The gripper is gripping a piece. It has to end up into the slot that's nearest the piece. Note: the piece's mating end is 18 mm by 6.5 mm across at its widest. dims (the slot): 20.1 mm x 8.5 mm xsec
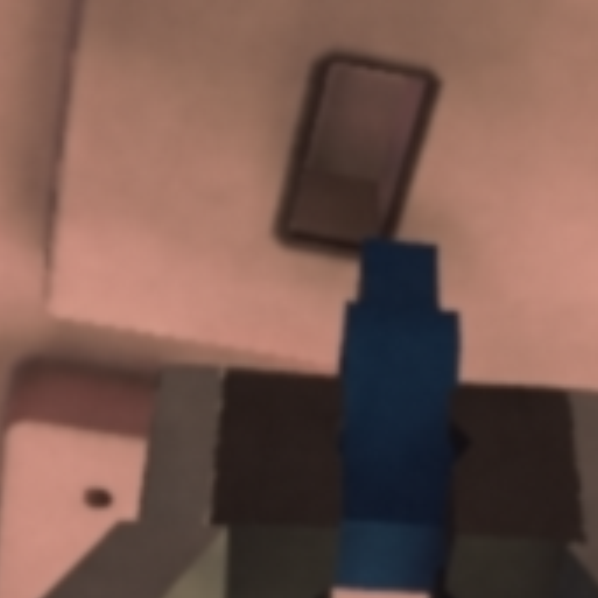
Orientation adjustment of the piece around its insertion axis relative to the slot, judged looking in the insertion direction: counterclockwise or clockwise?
clockwise

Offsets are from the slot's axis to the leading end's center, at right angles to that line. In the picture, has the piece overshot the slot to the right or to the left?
It has overshot to the right.

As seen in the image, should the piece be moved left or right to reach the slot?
Left

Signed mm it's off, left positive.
-3.5 mm

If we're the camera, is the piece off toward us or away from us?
away from us

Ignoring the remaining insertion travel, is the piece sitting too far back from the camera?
Yes.

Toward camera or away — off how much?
9.8 mm away from the camera.

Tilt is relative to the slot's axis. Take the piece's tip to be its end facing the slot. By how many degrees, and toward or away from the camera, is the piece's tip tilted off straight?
5 degrees, toward the camera.
